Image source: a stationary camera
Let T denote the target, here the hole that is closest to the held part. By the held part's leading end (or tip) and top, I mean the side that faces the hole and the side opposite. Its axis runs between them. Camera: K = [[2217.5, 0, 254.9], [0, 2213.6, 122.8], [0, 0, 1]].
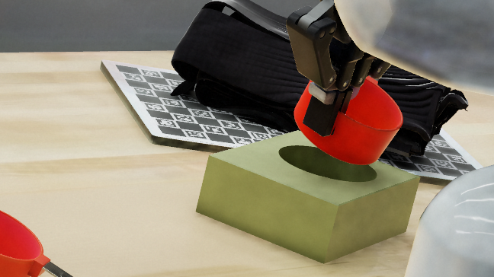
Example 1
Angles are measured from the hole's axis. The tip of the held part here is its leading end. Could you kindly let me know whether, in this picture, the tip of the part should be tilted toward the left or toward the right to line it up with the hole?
The tip should be tilted toward the right.
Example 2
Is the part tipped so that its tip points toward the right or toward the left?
Its tip points toward the left.
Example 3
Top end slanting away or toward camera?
toward
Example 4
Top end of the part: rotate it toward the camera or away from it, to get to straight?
Away
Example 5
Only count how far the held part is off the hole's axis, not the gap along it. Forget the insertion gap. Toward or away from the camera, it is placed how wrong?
Too far away from the camera
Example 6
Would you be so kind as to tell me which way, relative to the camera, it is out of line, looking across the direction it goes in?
Away from the camera
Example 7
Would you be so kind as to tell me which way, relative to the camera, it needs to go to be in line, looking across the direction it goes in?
Toward the camera
